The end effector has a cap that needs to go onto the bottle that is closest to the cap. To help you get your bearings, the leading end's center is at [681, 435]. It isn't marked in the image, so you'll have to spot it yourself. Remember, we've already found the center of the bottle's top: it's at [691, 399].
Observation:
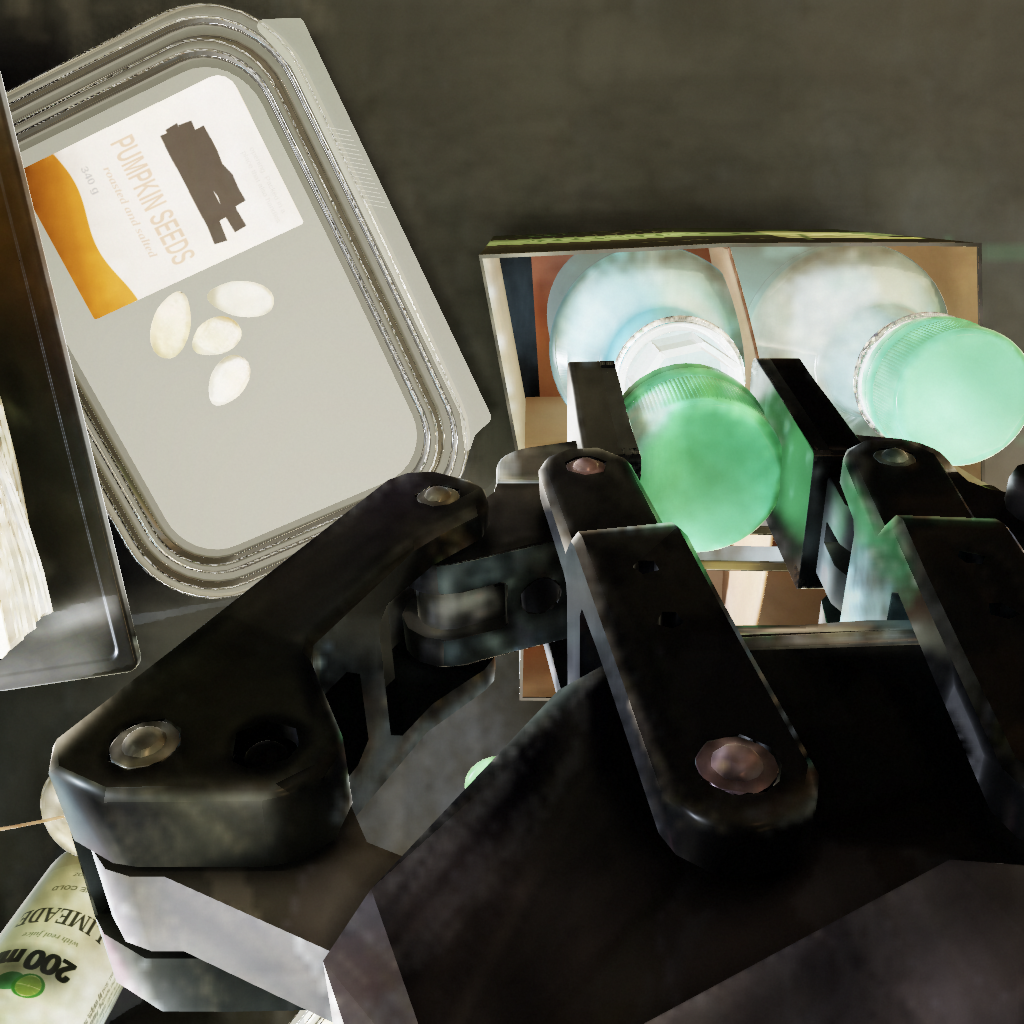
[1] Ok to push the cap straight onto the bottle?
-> No. Swing the cap's back end 8 degrees toward the top of the picture, pivoting on its leading end. Shift the cap 4 mm right and 3 mm toward the top of the picture. Then guide it straight on.
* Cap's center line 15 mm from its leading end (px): [698, 470]
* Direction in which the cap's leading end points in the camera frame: [-0.01, -0.42, 0.91]
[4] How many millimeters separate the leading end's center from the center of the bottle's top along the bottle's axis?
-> Hard to tell from nearly end-on: about 13 to 33 mm. A look from the side would help.
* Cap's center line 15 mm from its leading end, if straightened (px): [695, 457]
